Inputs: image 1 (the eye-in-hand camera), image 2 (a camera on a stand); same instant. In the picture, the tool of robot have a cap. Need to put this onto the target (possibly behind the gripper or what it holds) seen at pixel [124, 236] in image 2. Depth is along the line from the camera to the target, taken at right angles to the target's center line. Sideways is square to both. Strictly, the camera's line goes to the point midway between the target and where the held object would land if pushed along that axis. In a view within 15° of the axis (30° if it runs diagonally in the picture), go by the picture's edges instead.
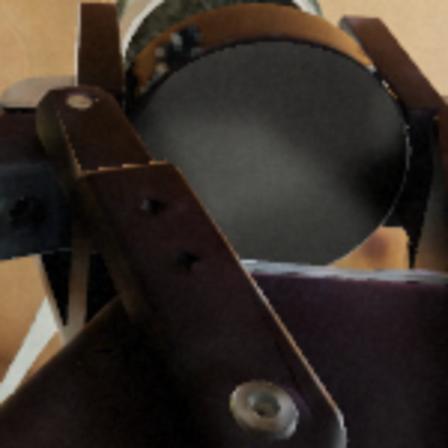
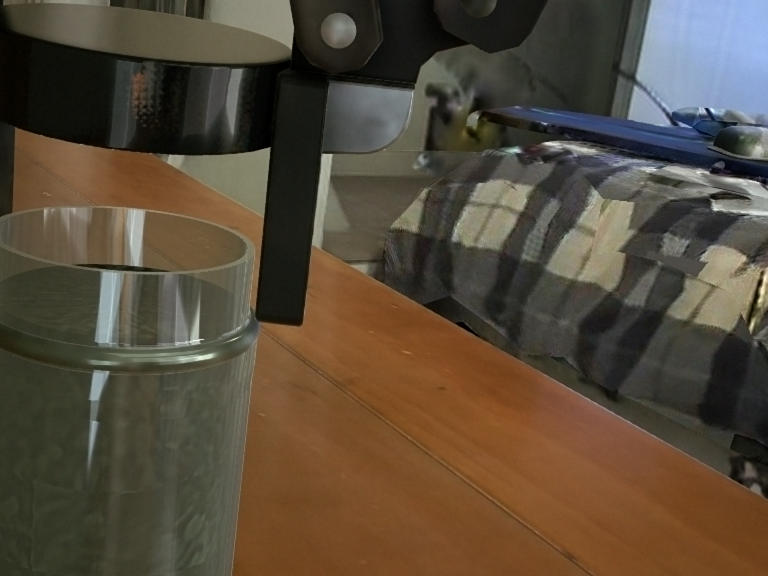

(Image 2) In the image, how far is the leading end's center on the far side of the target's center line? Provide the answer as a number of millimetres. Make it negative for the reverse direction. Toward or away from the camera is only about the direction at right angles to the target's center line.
-1
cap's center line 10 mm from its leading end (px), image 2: [142, 47]
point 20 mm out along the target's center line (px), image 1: [242, 127]
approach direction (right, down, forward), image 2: [-0.12, 0.95, 0.27]
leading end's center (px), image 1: [244, 127]
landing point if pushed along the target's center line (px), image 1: [227, 80]
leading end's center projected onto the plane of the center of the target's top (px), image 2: [128, 238]
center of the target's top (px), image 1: [224, 77]
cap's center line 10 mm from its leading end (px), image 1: [256, 161]
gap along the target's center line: 19 mm
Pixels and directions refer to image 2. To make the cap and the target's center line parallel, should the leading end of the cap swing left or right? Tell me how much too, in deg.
right, 1°
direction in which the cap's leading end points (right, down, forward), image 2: [-0.15, 0.93, 0.34]
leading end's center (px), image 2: [136, 114]
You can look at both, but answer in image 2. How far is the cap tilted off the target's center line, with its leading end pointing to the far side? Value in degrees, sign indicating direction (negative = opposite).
4
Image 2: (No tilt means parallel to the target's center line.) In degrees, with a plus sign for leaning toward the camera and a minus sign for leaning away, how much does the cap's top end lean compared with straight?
+4°
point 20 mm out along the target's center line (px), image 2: [133, 106]
